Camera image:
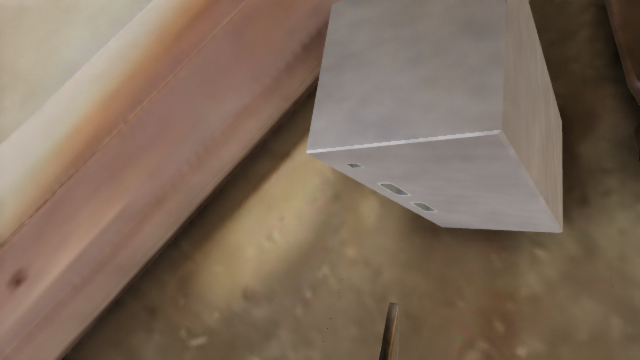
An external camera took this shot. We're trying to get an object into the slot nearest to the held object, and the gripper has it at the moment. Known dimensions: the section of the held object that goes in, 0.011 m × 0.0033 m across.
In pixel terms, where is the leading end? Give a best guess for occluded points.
[394, 303]
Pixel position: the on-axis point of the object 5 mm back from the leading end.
[391, 324]
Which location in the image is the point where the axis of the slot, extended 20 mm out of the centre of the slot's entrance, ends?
[386, 262]
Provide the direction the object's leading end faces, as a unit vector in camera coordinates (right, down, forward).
[0.16, -0.97, 0.18]
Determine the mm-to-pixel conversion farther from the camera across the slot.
0.9
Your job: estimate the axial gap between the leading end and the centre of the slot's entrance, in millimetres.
29.8 mm
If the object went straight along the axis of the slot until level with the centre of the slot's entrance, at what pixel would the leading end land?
[406, 188]
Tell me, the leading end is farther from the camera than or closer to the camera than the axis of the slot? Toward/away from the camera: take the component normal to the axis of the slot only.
closer
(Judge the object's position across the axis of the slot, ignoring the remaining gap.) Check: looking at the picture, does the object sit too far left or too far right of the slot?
Too far right
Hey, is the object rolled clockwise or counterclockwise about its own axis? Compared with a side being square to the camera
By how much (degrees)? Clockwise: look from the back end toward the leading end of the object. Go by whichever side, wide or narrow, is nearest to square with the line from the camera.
counterclockwise, 12.6 degrees
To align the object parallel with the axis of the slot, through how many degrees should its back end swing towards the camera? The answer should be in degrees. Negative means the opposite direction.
3.7
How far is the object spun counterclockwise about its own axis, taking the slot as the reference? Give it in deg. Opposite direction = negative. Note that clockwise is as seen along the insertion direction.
-13.6
